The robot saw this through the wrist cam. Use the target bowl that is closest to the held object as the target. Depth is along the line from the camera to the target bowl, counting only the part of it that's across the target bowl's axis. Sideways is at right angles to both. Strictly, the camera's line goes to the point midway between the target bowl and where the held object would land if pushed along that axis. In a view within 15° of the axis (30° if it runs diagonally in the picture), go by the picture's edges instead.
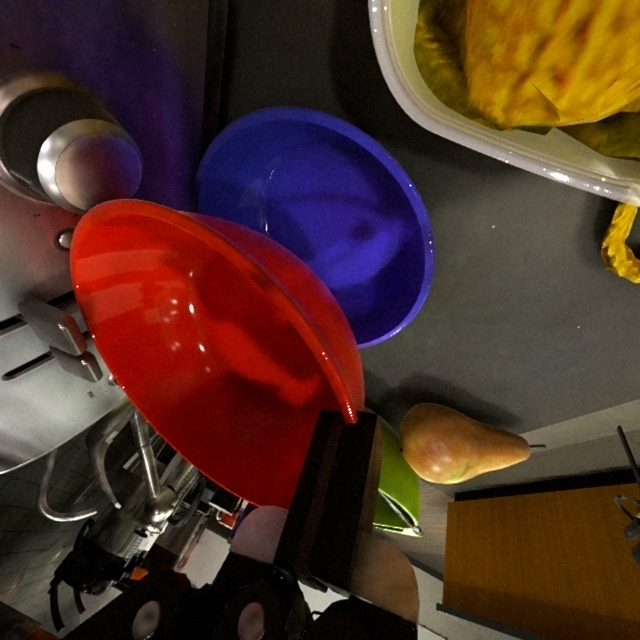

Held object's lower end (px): (265, 334)
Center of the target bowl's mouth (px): (301, 261)
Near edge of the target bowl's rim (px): (376, 156)
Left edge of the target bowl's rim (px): (200, 183)
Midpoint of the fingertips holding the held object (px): (355, 424)
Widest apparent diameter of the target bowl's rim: 251 px
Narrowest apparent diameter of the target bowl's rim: 194 px
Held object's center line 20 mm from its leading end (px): (239, 355)
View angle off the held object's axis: 51 deg
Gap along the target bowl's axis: 42.3 mm
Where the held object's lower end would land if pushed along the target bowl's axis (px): (299, 287)
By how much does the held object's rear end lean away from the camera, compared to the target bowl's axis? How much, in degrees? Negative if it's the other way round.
-7
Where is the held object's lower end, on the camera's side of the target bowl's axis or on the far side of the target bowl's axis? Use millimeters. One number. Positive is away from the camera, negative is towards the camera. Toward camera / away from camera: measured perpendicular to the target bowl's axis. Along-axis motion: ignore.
17.4
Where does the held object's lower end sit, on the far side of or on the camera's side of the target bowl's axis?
Far side
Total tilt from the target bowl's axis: 14 deg
